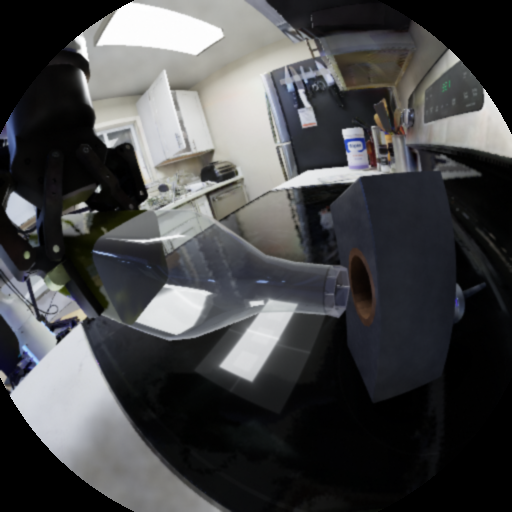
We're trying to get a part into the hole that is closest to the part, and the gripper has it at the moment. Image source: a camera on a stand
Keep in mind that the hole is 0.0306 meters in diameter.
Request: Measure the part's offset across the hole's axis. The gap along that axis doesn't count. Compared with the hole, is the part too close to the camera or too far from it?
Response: Too far
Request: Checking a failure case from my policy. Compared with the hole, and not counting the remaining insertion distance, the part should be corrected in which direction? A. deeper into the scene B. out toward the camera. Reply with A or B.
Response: B
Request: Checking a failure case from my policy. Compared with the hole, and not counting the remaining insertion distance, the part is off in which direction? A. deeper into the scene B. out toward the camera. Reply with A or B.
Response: A
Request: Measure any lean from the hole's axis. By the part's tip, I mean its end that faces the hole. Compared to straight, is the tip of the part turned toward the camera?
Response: No
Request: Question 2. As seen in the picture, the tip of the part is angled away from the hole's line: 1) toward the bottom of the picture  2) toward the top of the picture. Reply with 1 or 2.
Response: 1
